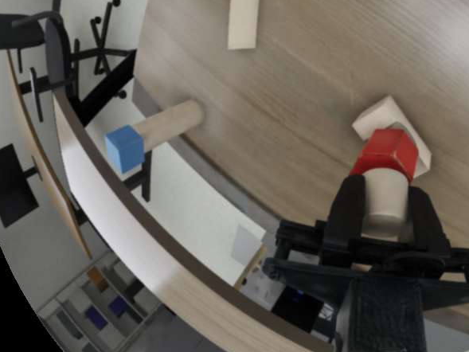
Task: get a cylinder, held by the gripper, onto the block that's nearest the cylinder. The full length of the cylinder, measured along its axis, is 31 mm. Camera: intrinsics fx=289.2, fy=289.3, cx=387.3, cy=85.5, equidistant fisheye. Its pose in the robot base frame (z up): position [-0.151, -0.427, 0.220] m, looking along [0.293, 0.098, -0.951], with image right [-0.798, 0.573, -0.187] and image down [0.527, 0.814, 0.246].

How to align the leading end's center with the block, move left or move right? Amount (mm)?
Left, 3.3 mm
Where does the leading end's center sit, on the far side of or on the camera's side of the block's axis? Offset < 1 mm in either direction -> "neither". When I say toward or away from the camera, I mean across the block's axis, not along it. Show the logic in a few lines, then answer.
Leading end at [383, 182], block at [378, 180]
Gap along the axis ≈ 6.9 mm
Pushed straight on, it lands at [386, 176]
Its miss has a component of 6.0 px towards the camera
Scale that way ≈ 1.3 px/mm
Offset = 6.0 / 1.3 = 4.6 mm
Answer: Camera's side
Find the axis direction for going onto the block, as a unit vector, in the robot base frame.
[0.00, 0.00, -1.00]
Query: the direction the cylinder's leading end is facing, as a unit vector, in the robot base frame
[-0.09, -0.35, -0.93]
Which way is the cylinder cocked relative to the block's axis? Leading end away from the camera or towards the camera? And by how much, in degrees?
Towards, 17 degrees
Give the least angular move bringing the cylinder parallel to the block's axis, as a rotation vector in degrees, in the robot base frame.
[21, -5, 0]
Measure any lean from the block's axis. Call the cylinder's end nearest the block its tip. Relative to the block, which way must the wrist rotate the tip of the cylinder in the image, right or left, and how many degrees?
Right, 13 degrees
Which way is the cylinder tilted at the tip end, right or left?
Left
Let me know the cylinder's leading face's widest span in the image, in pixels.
48 px
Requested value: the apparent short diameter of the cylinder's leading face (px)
28 px
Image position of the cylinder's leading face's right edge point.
[407, 186]
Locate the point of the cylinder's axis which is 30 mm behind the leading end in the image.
[380, 225]
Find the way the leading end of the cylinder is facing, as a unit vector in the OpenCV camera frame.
[0.04, -0.57, 0.82]
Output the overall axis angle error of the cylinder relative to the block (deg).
21 degrees
